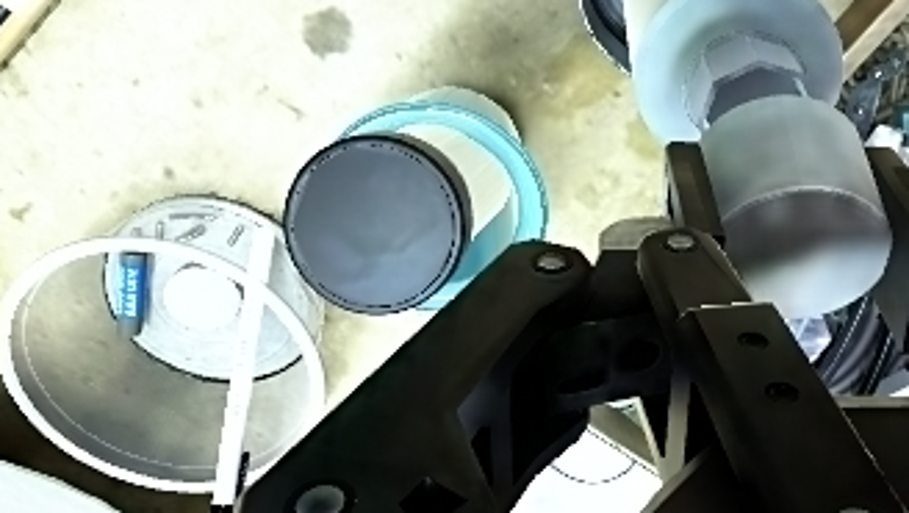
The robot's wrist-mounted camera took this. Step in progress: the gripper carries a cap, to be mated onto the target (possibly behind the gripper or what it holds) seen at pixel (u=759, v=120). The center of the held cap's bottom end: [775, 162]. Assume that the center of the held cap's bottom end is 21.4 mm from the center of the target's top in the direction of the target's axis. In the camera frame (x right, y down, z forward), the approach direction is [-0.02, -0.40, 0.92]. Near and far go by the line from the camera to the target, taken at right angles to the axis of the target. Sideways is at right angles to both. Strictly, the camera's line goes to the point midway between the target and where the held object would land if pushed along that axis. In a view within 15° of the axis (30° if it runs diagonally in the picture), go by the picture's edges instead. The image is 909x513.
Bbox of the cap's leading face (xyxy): [691, 93, 861, 223]
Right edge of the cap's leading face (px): [858, 134]
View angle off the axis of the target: 23.5°
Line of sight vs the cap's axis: 41.5°
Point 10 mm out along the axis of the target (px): [767, 138]
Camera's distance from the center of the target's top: 19.4 cm
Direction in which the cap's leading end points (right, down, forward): [0.00, -0.64, 0.77]
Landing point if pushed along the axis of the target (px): [757, 121]
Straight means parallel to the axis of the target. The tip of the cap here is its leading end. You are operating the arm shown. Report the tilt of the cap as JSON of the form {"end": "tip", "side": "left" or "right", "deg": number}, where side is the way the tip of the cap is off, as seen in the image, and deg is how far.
{"end": "tip", "side": "right", "deg": 8.0}
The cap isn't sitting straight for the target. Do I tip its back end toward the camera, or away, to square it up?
Toward
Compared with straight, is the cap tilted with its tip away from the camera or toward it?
It's tilted with its tip toward the camera.
